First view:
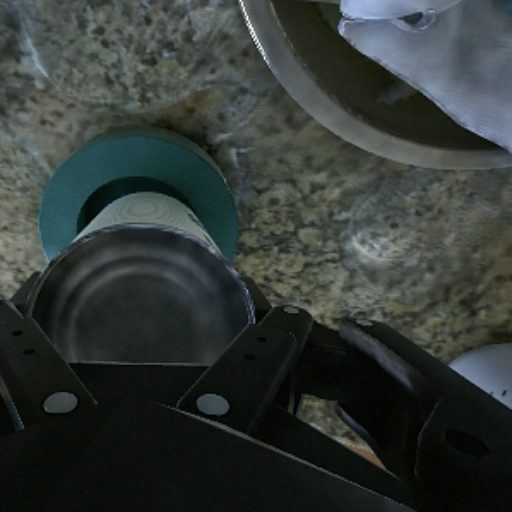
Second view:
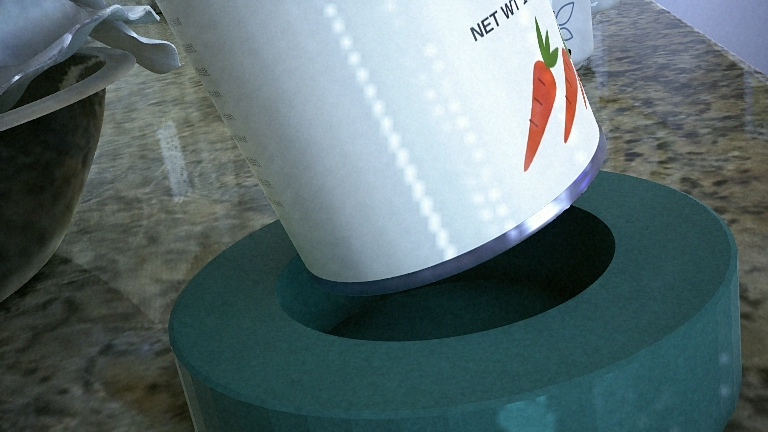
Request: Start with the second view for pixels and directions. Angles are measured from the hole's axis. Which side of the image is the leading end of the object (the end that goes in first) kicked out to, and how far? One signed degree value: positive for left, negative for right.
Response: -15°
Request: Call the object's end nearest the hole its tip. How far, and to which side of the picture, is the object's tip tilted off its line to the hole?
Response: 15° to the right
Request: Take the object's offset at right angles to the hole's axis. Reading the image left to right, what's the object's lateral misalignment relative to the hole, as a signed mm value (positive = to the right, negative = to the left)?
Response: +4.1 mm
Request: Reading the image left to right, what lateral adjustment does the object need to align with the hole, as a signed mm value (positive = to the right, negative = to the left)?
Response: -4.1 mm
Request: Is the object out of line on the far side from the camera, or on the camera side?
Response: On the far side from the camera, 7.8 mm.
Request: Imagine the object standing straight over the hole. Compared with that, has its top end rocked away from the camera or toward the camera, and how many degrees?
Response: Toward the camera, 3 degrees.
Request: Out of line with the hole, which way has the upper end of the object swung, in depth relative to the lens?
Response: Toward the lens
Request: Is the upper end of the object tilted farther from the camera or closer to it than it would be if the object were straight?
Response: closer
